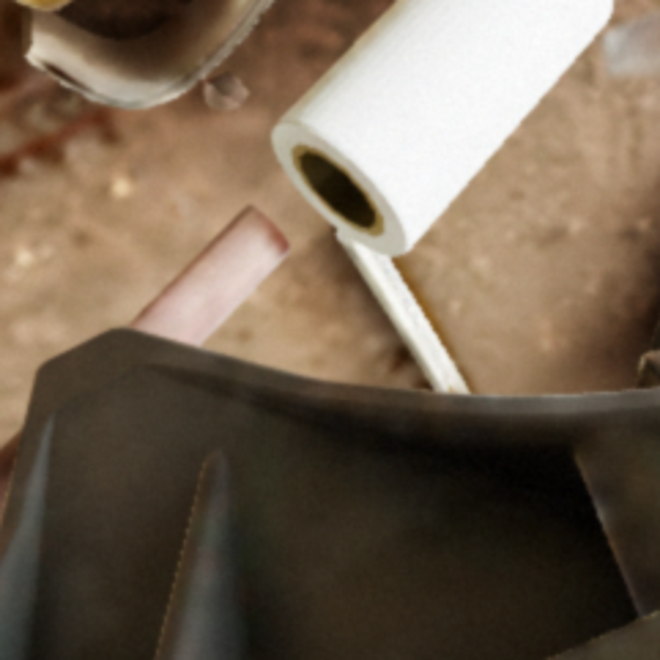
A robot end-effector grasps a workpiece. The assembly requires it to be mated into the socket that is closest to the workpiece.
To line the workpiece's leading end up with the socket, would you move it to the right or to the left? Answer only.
right
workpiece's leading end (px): [268, 228]
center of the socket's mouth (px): [337, 190]
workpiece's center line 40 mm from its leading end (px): [27, 472]
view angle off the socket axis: 70°
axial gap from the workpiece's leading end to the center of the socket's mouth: 10.1 mm
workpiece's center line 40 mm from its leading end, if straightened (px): [33, 478]
